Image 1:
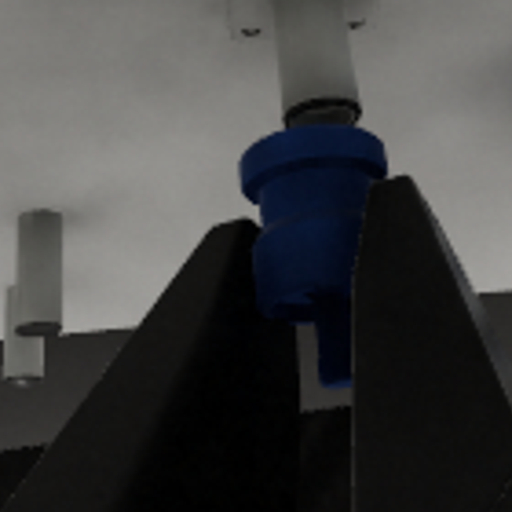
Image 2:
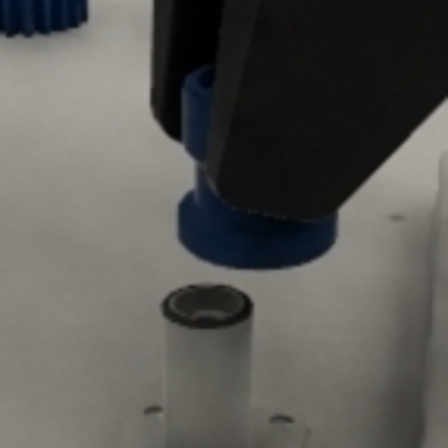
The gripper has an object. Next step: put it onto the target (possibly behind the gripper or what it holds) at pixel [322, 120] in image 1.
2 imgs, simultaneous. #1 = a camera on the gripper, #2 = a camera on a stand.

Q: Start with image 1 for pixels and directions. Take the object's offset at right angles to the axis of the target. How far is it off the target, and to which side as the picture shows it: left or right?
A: 1.6 mm to the left
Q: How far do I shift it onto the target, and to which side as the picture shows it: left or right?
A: 1.6 mm to the right
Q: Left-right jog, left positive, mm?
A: -1.6 mm
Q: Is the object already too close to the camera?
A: Yes
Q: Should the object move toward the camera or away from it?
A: away
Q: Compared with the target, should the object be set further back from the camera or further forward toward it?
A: Further back
